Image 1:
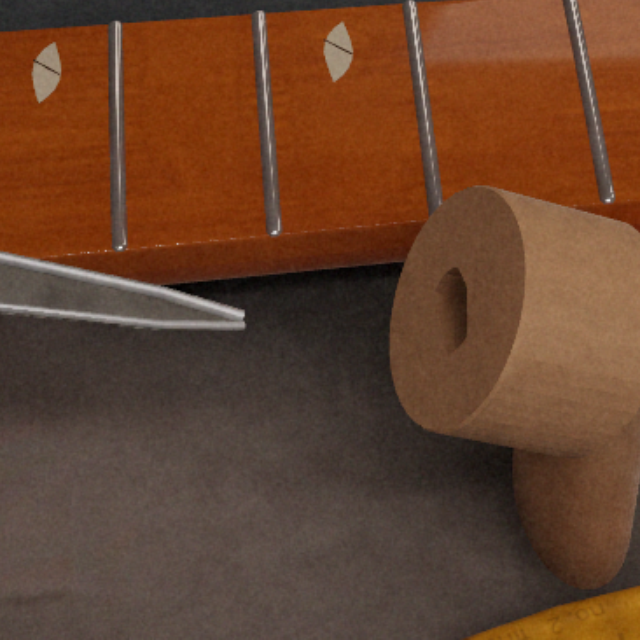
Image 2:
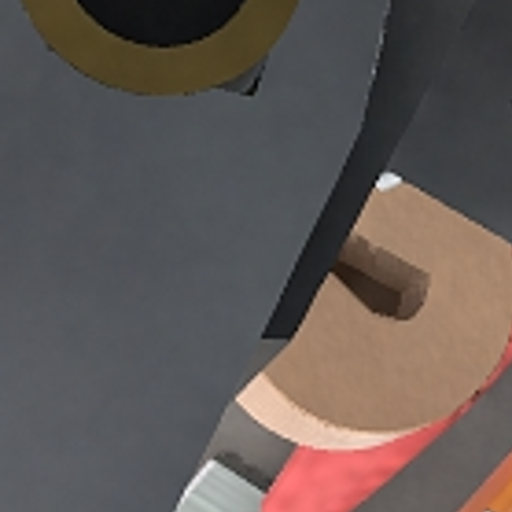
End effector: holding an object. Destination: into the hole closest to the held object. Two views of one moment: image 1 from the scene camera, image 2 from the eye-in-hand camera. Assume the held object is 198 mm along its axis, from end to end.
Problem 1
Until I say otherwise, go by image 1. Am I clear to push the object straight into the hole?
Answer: No. Tilt the object's back end 2° up in the image and 2° toward the camera, pivoting on its leading end. Shift the object 8 mm up in the image and 4 mm away from the camera. Then guide it straight in.
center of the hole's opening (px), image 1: (454, 307)
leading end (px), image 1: (243, 320)
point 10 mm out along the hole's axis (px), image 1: (391, 293)
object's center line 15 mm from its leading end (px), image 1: (132, 301)
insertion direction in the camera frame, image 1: [0.85, 0.20, 0.50]
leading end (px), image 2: (377, 180)
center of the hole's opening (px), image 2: (376, 280)
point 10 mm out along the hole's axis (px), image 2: (395, 267)
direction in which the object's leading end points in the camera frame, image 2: [-0.23, 0.41, 0.88]
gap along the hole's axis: 32 mm
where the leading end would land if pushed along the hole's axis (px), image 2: (321, 230)
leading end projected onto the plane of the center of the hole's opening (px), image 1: (456, 365)
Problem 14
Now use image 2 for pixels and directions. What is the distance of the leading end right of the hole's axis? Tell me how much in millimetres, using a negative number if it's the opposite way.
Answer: -7
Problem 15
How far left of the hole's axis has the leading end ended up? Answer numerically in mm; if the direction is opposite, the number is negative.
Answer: 7
